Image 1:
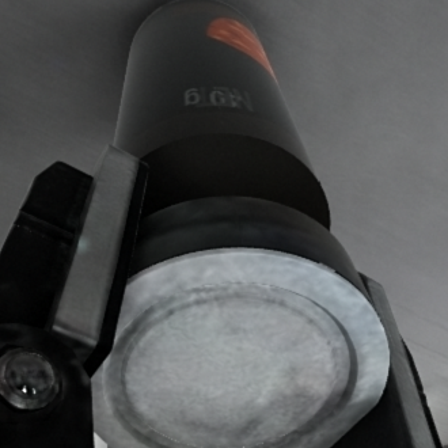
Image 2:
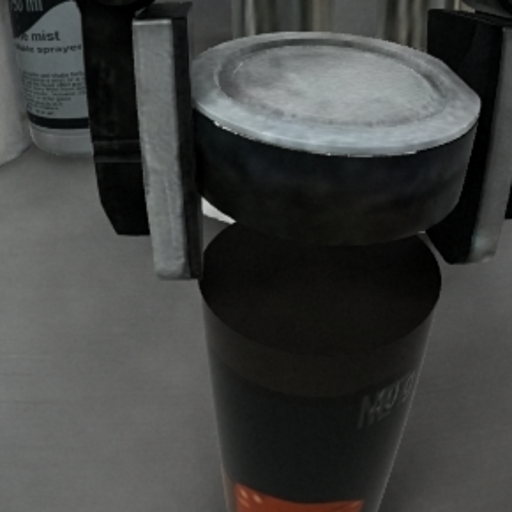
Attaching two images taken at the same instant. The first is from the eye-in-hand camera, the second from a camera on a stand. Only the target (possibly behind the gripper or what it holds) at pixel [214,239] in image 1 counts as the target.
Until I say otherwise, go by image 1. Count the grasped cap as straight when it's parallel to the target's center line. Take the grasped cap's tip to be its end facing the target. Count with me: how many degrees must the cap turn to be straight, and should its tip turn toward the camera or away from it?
4.3 degrees, toward the camera.
